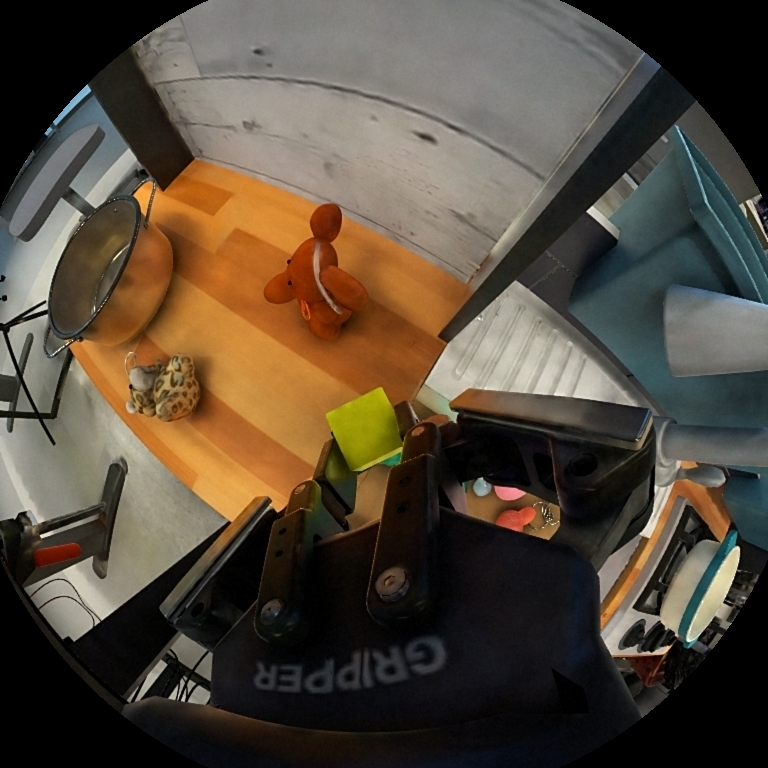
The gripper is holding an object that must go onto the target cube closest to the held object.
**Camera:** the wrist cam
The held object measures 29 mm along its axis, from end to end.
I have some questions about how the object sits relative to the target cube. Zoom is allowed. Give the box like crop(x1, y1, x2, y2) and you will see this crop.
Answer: crop(310, 350, 470, 510)
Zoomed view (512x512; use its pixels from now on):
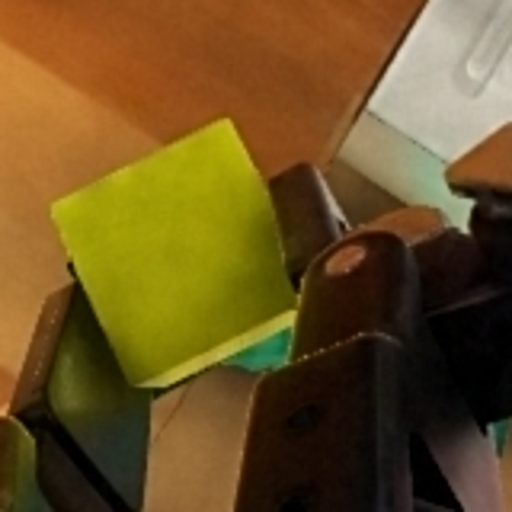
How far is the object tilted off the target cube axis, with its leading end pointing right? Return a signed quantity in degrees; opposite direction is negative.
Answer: 7.3
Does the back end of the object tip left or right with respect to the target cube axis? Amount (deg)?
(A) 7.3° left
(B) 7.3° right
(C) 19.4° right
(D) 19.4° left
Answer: A
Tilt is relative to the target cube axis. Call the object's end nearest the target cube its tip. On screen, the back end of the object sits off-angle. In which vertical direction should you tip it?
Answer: Down
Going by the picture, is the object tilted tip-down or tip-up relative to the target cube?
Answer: tip-down
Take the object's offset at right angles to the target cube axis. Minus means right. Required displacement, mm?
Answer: 4.6 mm
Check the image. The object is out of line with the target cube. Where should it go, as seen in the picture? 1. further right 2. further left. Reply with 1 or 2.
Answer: 2
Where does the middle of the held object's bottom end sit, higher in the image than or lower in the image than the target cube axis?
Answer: Higher
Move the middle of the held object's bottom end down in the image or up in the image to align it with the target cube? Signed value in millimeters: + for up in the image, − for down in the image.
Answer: -4.2
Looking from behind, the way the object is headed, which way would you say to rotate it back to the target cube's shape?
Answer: Counterclockwise.
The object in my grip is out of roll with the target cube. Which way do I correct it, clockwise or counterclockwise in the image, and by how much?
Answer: Counterclockwise, by 3.7°.
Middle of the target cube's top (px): (176,295)
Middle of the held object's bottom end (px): (203,274)
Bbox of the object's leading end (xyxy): [92, 163, 318, 388]
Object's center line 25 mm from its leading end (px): (183,254)
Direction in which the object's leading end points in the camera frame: [0.08, 0.29, 0.95]
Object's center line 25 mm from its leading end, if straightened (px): (205,289)
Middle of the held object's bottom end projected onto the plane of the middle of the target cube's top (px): (202,271)
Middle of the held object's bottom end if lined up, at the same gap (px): (176,299)
